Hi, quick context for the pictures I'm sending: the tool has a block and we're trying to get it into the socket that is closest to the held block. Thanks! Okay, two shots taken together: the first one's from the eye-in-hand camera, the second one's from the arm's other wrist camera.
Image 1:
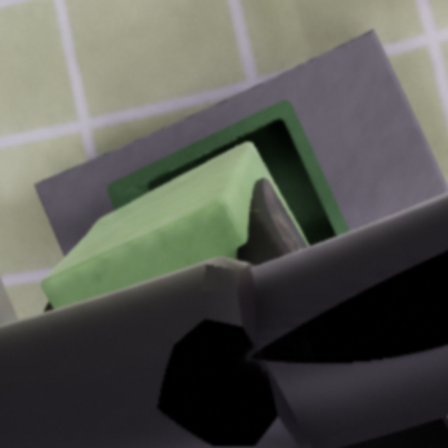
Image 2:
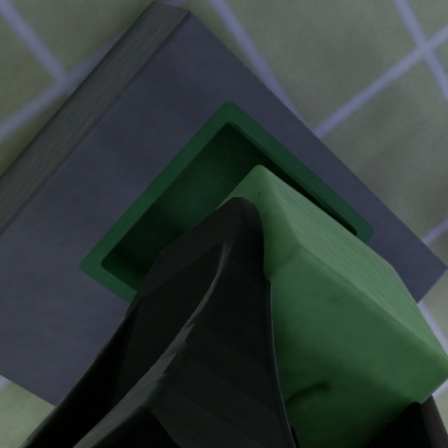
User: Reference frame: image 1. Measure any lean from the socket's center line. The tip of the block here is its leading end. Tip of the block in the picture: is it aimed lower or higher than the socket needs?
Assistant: higher

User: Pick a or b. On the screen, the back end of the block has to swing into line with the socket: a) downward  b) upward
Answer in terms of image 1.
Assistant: b

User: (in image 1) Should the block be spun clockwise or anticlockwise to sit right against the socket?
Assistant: clockwise

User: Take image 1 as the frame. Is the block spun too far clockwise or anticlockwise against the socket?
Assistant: anticlockwise
